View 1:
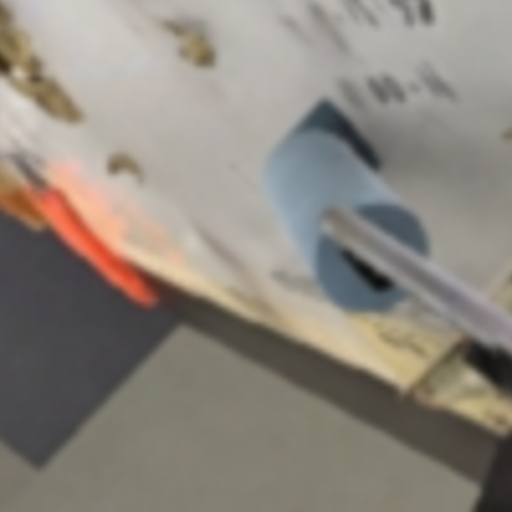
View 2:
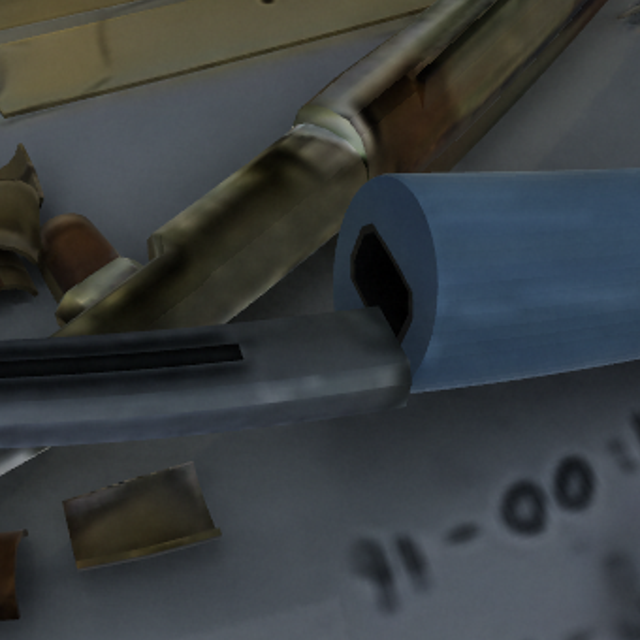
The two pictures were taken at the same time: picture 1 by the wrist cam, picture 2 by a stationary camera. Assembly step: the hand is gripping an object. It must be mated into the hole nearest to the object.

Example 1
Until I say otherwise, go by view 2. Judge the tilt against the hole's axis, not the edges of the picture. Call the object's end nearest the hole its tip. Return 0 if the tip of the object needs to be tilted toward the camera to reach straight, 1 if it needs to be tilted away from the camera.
1
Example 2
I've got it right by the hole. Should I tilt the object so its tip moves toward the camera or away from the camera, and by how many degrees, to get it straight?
Tip away from the camera, 8°
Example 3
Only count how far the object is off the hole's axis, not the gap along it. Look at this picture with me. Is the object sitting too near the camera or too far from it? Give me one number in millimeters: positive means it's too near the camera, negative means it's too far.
+6 mm
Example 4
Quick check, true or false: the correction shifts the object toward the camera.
False
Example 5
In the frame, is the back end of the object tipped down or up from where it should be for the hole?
down
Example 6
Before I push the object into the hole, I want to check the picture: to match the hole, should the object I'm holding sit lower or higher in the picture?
higher
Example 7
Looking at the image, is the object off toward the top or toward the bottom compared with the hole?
It's off toward the bottom of the image.
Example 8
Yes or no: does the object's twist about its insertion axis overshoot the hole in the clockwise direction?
No
